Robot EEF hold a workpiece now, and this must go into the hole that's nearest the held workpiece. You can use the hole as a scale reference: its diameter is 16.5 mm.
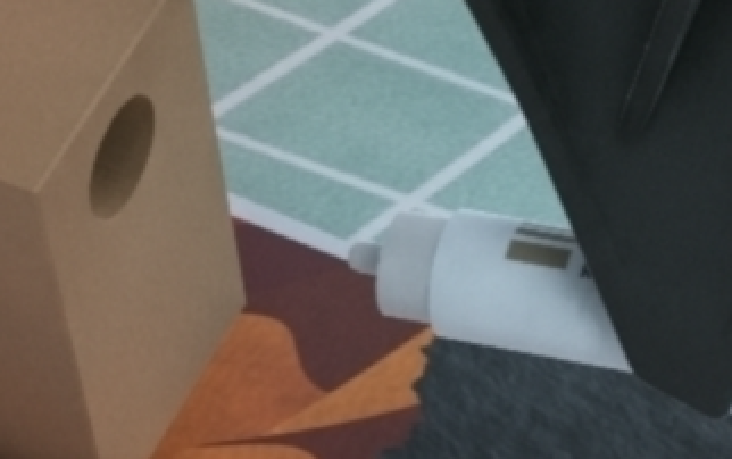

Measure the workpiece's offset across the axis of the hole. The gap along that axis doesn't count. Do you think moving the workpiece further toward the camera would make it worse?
Yes

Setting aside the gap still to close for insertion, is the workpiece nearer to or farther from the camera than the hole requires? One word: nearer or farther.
nearer

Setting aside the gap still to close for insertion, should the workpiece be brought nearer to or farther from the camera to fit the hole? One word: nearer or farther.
farther

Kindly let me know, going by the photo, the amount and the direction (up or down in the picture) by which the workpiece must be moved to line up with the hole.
Up, 1.7 mm

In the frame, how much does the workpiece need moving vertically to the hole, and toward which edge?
1.7 mm, toward the top edge

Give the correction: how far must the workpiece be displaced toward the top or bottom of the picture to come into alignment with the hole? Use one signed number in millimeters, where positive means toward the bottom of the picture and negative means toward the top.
-1.7 mm

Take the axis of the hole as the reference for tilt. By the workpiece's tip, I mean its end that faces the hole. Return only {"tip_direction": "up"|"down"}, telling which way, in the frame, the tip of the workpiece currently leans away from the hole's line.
{"tip_direction": "down"}

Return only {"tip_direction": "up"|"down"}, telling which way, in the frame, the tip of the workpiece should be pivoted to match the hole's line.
{"tip_direction": "up"}

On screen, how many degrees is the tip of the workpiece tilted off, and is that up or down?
9°, down
